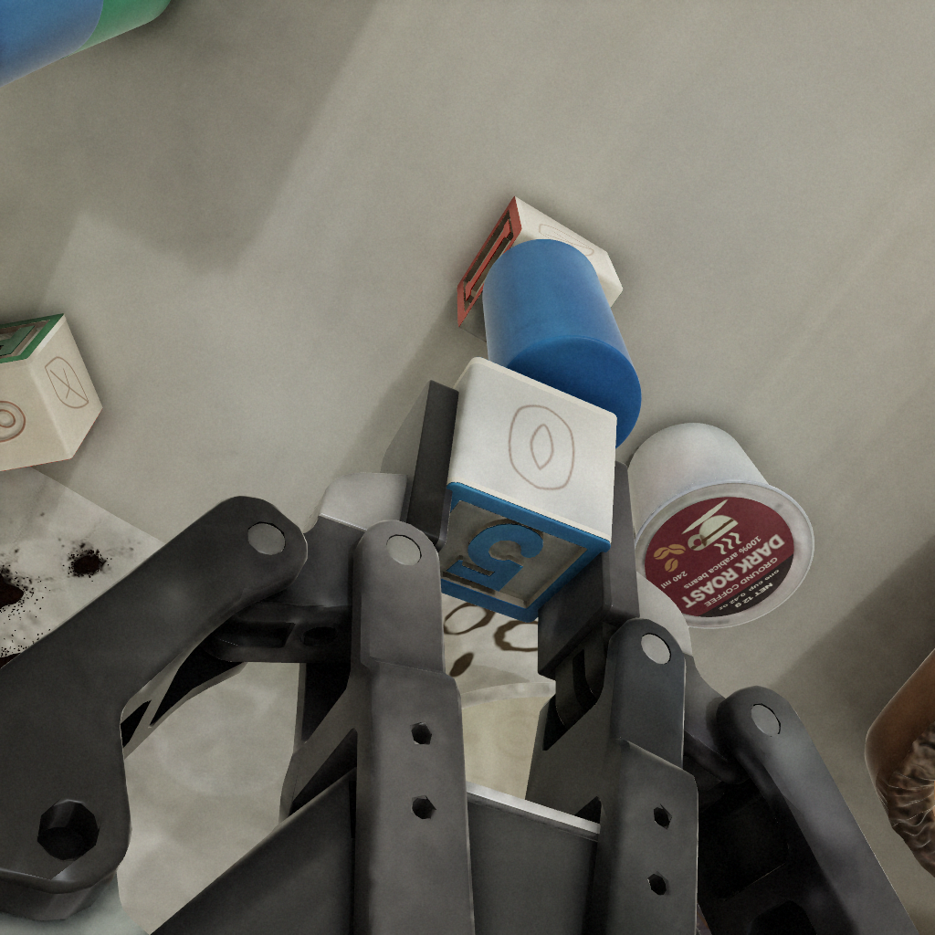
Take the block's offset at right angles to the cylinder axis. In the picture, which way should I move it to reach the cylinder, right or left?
right

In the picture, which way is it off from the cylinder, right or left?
left

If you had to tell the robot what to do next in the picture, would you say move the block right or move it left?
I'd say move it right.

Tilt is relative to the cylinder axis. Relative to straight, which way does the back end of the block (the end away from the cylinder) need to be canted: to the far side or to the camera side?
Camera side

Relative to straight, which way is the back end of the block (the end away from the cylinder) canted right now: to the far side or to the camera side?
Far side

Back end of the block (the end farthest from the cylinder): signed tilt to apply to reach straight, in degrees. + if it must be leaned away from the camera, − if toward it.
-16.8°

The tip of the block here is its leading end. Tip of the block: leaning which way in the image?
Right

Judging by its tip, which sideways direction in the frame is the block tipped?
Right

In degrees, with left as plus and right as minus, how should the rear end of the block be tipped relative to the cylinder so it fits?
-12.2°
